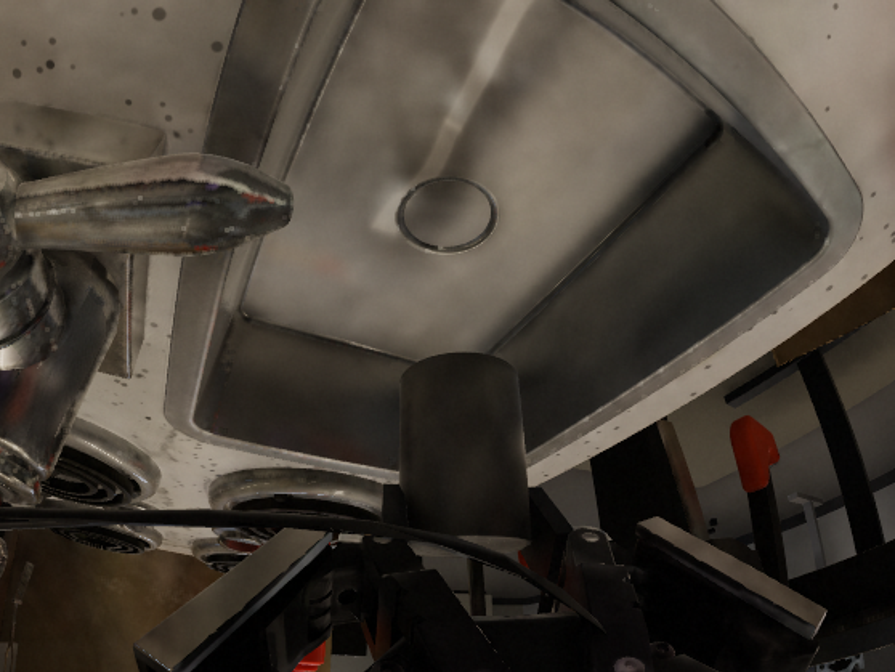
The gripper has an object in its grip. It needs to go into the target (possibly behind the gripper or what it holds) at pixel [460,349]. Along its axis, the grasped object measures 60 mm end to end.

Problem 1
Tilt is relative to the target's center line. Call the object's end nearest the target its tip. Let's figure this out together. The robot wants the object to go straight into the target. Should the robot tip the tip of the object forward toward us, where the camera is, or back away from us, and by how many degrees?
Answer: Back away from us, 3 degrees.
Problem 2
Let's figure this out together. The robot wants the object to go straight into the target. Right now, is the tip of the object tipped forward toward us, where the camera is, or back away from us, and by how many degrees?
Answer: Forward toward us, 3 degrees.
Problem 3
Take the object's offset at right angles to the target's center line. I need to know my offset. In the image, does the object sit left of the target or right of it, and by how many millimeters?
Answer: Left of it, 1 mm
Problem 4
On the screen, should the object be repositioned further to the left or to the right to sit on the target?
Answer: It should be repositioned further to the right.
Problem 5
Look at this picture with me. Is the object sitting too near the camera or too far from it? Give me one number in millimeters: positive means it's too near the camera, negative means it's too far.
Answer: -19 mm
